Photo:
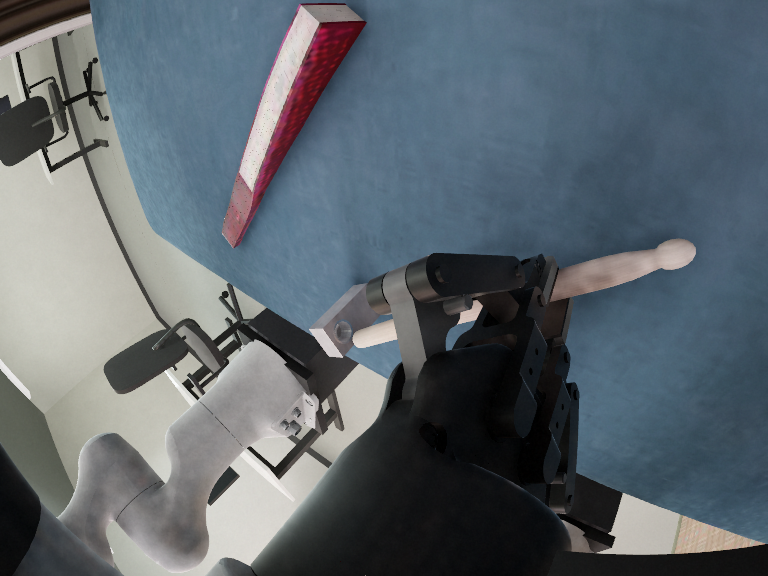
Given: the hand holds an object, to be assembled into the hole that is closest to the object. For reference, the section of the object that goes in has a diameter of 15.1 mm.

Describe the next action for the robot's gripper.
Tilt the object's back end 8.5 degrees down in the image and 2.5 degrees away from the camera, pivoting on its leading end. Move the object 6.6 mm up in the image and 7.1 mm towards the camera. Then slide it straight in.
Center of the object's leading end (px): (358,339)
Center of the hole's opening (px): (343,331)
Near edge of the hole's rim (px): (334,331)
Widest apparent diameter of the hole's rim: 21 px
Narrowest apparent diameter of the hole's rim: 16 px
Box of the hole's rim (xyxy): [335, 321, 351, 341]
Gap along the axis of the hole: 11.3 mm
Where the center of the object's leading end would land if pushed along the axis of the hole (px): (350,339)
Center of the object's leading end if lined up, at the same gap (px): (351,331)
